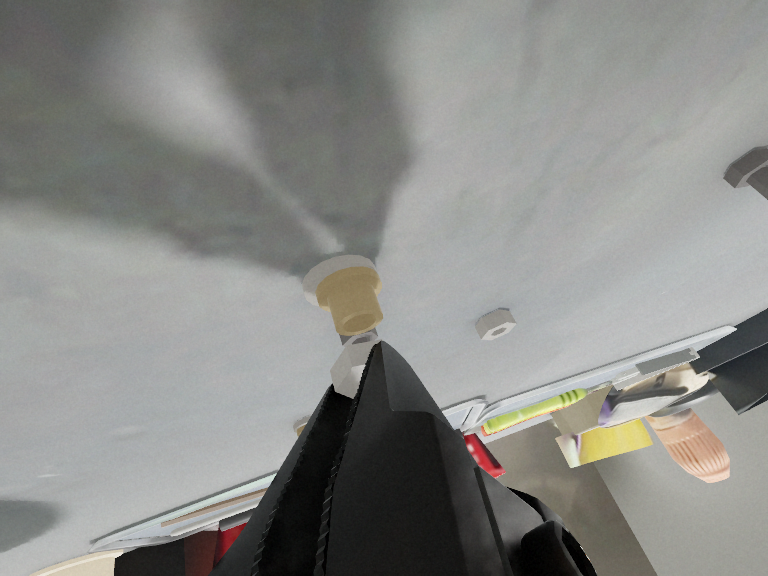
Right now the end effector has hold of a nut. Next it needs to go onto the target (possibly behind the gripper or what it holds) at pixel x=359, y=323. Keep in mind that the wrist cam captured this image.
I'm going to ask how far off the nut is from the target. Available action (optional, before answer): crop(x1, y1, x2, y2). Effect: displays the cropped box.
crop(280, 270, 410, 400)
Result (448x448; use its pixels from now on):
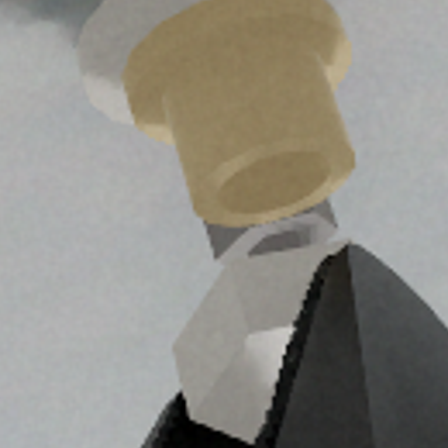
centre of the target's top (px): (275, 183)
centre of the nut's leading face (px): (290, 322)
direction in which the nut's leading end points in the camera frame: [-0.27, -0.59, 0.76]
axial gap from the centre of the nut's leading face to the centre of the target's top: 8.5 mm
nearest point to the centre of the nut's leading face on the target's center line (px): (319, 315)
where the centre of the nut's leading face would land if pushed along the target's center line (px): (248, 189)
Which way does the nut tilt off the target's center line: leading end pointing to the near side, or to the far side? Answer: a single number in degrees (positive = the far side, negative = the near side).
19
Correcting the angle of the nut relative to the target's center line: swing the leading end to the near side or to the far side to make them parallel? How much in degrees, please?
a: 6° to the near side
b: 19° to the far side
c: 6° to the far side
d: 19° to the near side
d
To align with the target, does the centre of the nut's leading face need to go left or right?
right
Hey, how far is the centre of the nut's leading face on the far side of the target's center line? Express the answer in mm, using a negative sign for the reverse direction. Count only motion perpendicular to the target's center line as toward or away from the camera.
-0.5
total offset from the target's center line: 1.6 mm
